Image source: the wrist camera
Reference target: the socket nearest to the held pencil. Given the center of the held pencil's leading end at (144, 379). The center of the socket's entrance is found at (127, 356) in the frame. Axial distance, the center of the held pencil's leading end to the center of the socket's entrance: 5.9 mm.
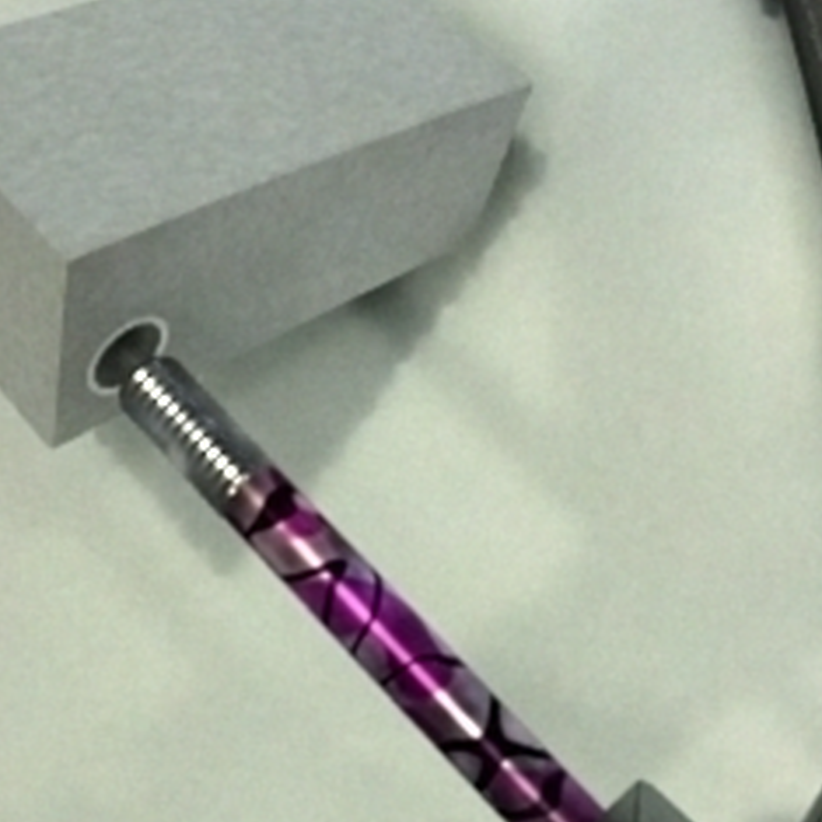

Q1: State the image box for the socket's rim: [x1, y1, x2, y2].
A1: [93, 323, 161, 388]
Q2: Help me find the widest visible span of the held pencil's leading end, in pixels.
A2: 74
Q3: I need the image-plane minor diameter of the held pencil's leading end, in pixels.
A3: 36
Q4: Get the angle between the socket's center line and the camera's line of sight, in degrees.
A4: 59.7
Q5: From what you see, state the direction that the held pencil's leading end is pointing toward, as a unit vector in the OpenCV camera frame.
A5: [-0.64, -0.68, 0.35]
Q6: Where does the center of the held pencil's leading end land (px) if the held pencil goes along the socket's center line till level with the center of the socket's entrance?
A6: (113, 346)
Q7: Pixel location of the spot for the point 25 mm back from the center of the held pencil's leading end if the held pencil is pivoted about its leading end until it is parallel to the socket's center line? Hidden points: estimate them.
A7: (291, 535)
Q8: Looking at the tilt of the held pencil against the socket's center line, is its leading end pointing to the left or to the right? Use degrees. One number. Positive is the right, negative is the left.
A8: 0.2
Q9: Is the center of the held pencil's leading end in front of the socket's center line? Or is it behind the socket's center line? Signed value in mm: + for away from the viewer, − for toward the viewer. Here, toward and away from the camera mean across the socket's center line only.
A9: -3.7
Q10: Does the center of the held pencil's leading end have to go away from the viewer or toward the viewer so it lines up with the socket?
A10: away
